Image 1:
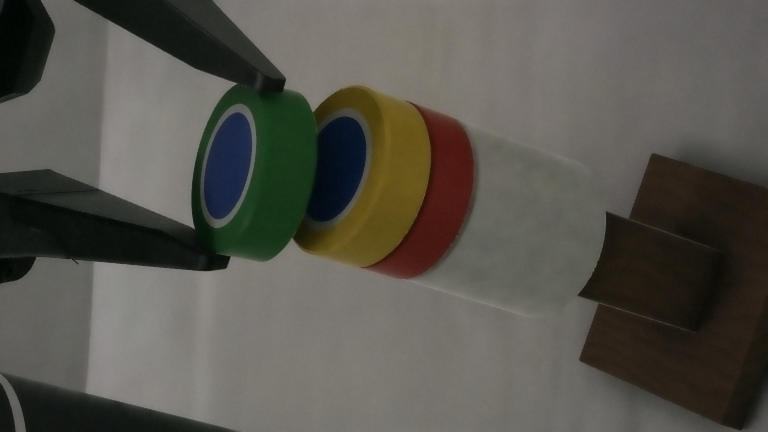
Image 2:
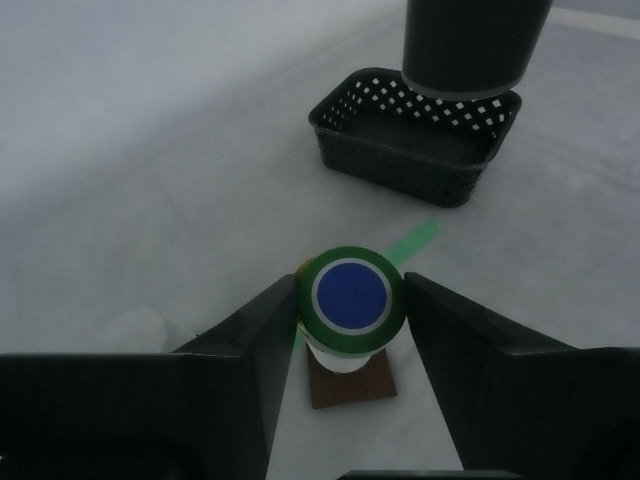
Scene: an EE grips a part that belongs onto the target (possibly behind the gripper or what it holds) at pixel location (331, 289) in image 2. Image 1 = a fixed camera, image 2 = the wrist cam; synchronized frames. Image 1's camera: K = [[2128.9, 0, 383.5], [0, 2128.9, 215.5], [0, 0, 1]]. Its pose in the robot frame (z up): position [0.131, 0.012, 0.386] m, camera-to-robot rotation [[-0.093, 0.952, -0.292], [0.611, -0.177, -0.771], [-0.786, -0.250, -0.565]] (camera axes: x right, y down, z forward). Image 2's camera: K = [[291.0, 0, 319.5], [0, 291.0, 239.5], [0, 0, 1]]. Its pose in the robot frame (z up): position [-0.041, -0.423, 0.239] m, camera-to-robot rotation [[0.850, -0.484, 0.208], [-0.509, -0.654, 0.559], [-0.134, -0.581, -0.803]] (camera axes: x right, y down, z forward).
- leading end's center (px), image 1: x=278, y=176
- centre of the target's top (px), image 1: x=333, y=168
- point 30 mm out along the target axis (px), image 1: x=224, y=133
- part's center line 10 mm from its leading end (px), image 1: x=239, y=168
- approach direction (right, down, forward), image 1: [0.79, 0.25, 0.57]
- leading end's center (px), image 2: x=349, y=305
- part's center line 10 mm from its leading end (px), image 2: x=351, y=296
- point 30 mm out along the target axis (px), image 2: x=323, y=252
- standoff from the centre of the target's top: 6.2 mm
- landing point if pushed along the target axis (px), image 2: x=350, y=311
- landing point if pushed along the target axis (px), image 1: x=299, y=183
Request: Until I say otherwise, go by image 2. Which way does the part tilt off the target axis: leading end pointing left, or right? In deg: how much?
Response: left, 5°
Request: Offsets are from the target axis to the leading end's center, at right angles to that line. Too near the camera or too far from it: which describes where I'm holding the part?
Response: Too near the camera.
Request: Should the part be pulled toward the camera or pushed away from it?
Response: pushed
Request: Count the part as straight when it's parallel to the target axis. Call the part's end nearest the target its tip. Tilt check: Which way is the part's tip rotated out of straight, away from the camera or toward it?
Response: The tip is rotated 6° away from the camera.
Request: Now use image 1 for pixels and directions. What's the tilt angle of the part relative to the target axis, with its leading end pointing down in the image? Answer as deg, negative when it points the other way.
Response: -5
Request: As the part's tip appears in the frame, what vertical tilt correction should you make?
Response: Tip tilted down
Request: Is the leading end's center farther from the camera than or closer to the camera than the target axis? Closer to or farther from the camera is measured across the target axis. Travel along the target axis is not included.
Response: farther
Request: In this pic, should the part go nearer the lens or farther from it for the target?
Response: Nearer
